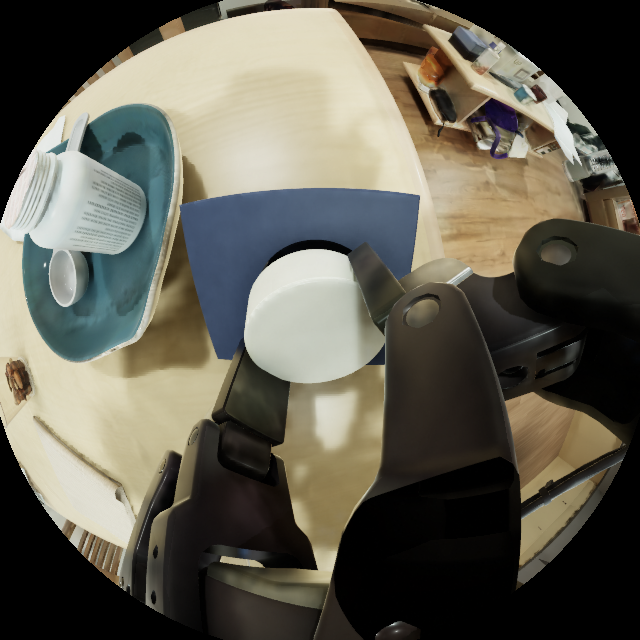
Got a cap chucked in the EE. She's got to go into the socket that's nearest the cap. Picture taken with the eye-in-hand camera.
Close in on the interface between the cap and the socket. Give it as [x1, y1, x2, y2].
[220, 200, 430, 410]
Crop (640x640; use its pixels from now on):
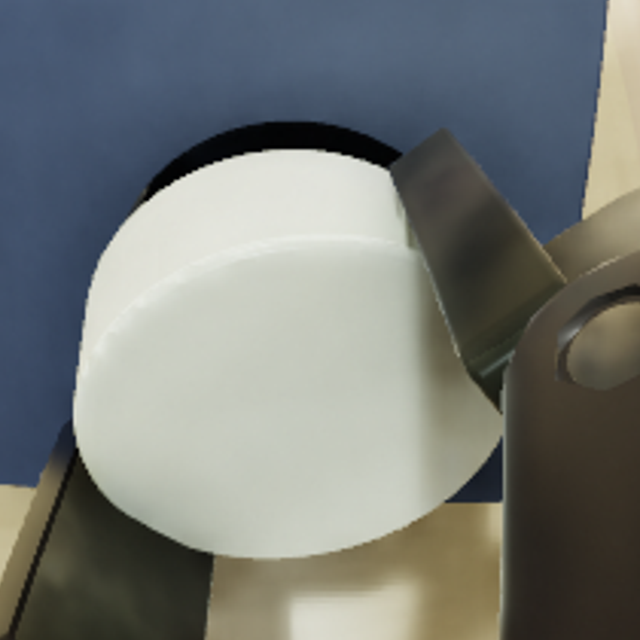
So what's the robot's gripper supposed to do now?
Tilt the cap's back end 12 degrees to the left and 7 degrees nearer to the camera, pivoting on its leading end. Shift the cap 0.9 mm to the right. Then guide it straight in.
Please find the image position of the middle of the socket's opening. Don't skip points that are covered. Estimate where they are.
(293, 304)
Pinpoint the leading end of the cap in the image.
(282, 327)
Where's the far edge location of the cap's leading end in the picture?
(262, 457)
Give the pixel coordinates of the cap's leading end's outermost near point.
(311, 148)
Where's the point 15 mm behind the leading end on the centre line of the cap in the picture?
(301, 422)
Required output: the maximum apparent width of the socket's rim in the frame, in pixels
369 px
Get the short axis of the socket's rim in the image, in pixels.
326 px
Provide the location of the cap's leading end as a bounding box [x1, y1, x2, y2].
[87, 148, 468, 457]
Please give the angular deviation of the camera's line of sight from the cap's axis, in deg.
39 degrees
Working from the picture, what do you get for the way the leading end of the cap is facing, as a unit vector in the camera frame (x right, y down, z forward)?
[-0.14, -0.66, 0.74]
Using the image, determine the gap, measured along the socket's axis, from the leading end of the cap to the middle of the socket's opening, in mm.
6.1 mm
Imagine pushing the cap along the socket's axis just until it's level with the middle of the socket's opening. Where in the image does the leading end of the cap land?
(286, 302)
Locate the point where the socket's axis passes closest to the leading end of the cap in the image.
(290, 330)
